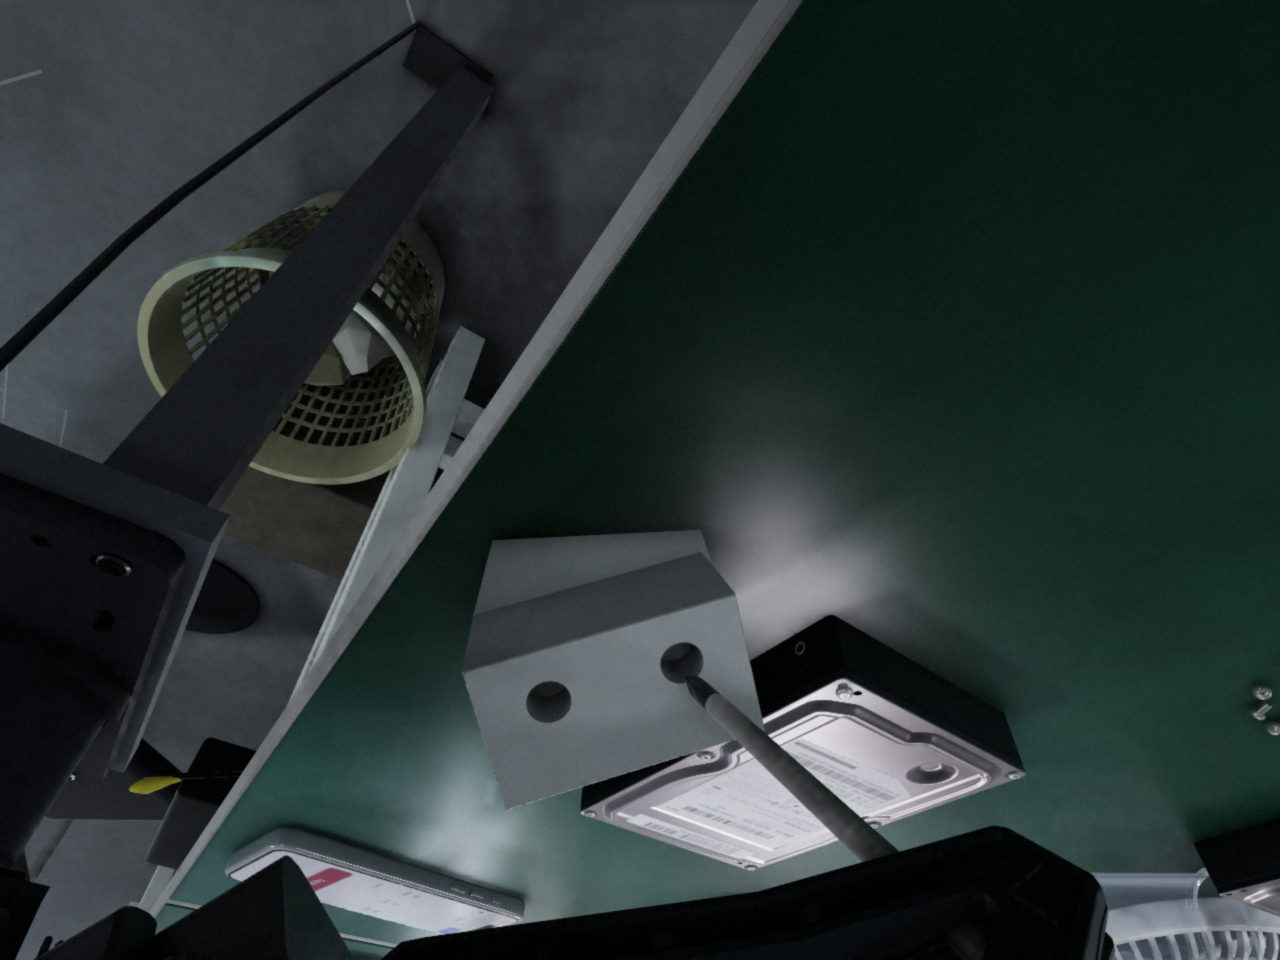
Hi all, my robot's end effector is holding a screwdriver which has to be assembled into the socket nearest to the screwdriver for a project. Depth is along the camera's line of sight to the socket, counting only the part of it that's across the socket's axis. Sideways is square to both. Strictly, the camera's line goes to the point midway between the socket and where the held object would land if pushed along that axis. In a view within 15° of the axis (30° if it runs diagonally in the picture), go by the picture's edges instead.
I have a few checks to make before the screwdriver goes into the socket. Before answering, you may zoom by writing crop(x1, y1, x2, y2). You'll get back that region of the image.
crop(650, 610, 780, 740)
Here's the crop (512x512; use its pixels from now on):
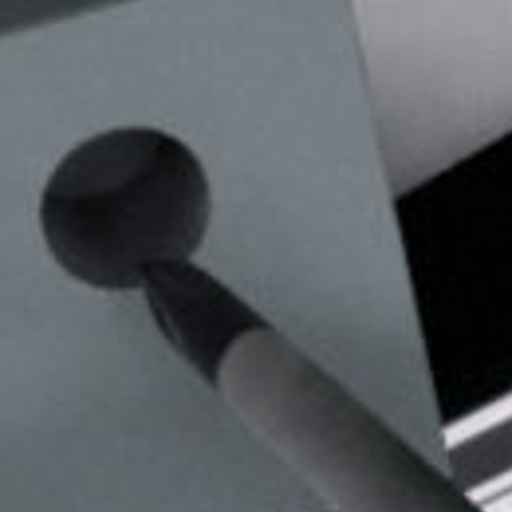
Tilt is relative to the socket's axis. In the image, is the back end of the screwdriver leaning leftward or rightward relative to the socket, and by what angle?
Rightward, 13°
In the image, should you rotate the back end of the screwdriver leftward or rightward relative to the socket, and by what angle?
Leftward, 13°
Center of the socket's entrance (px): (126, 209)
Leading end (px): (146, 268)
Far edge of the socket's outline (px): (160, 280)
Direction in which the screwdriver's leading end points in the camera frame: [-0.37, -0.13, 0.92]
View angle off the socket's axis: 28°
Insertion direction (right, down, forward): [-0.15, -0.19, 0.97]
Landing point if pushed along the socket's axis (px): (122, 218)
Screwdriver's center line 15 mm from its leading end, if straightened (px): (207, 398)
